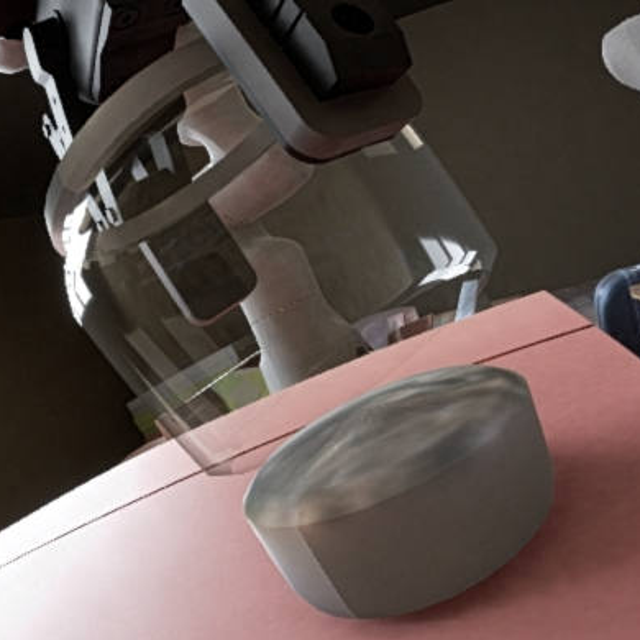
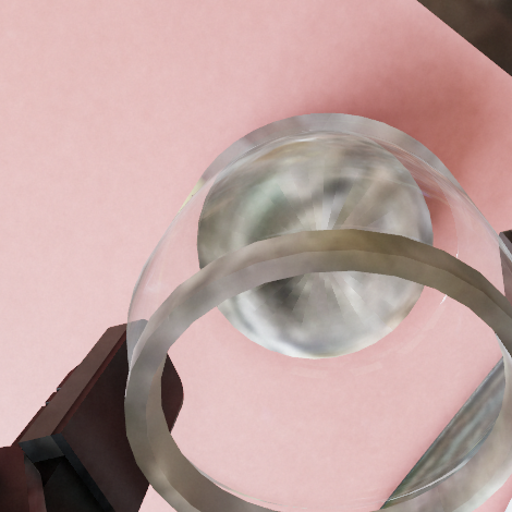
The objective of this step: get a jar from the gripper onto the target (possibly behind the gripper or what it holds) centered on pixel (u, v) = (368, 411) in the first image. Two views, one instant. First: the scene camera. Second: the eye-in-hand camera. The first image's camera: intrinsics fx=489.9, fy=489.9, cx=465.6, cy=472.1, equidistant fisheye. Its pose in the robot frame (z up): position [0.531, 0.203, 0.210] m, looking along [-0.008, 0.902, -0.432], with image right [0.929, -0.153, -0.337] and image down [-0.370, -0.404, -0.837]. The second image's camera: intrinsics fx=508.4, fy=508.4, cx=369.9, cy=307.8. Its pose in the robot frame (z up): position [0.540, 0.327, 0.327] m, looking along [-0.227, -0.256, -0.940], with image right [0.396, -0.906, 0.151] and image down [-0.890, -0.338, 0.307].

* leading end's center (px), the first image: (352, 361)
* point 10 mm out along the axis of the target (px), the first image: (349, 370)
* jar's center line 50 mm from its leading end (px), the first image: (212, 179)
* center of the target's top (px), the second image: (321, 255)
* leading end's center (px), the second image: (330, 261)
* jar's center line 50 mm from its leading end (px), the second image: (337, 382)
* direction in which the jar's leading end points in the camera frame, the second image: [-0.09, -0.52, 0.85]
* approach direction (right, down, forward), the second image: [-0.15, -0.31, 0.94]
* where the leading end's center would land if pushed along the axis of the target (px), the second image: (327, 251)
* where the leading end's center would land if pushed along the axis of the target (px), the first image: (374, 410)
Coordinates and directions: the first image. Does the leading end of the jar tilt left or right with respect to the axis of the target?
right
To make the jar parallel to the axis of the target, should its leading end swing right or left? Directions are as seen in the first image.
left
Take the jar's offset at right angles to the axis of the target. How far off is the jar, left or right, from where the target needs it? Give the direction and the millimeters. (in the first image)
1 mm right
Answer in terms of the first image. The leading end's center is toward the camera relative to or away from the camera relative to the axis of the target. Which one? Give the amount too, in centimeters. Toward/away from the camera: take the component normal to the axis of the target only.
toward, 0.2 cm
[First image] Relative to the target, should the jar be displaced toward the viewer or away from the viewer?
Away from the viewer
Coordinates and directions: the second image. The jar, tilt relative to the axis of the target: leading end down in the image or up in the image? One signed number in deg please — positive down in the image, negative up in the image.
-13
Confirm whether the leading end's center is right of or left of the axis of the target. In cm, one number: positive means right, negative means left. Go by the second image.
0.2
